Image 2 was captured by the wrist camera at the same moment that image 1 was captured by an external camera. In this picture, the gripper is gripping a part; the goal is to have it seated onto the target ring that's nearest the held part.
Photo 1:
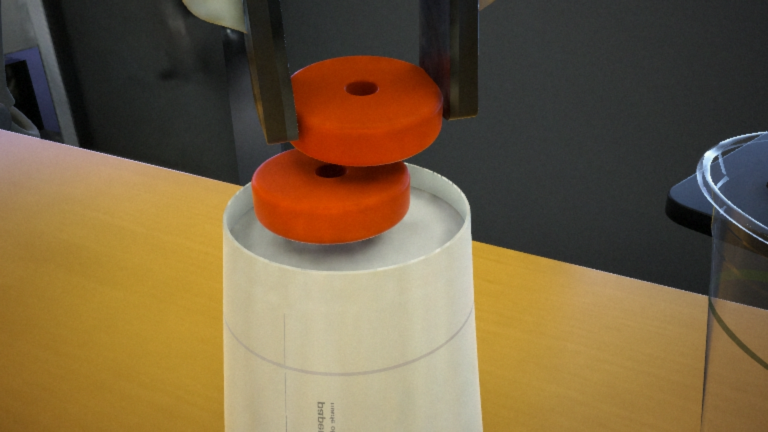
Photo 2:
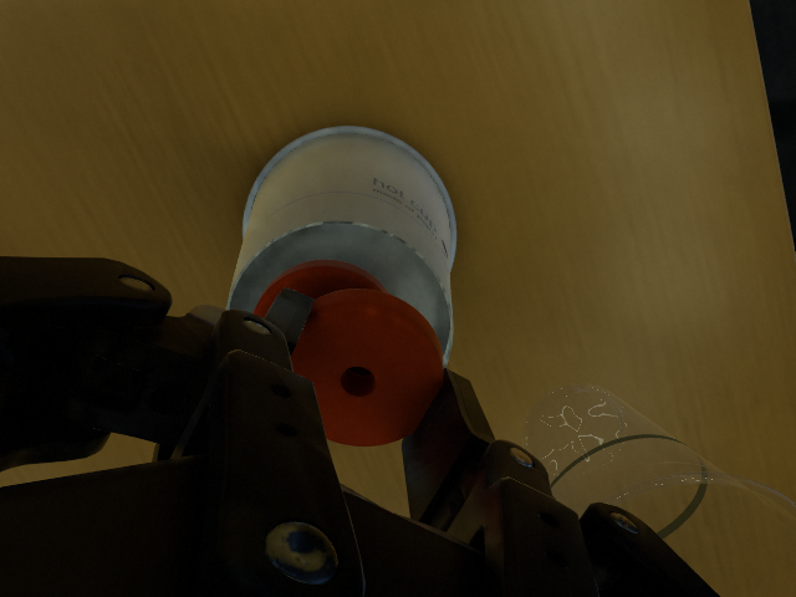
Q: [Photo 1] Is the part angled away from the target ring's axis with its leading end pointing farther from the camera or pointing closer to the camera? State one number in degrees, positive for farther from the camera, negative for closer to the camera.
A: 9.8
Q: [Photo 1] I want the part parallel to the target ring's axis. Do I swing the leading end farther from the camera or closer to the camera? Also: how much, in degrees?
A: 9.8° closer
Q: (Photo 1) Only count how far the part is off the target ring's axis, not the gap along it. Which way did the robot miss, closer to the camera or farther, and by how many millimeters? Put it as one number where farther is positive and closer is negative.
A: +5.3 mm
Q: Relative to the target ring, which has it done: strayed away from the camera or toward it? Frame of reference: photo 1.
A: away
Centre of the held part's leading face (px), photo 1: (362, 125)
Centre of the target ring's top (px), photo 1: (331, 170)
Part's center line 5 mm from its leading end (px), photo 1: (361, 106)
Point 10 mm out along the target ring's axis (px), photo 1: (329, 130)
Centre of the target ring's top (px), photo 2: (325, 342)
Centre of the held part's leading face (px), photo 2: (362, 358)
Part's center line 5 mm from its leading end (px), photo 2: (360, 370)
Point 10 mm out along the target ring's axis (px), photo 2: (322, 358)
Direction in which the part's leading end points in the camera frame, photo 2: [0.07, -0.44, 0.90]
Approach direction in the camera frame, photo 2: [-0.04, -0.31, 0.95]
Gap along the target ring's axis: 9.0 mm
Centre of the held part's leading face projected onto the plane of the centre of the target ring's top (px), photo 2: (363, 344)
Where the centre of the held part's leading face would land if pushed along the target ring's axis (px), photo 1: (363, 160)
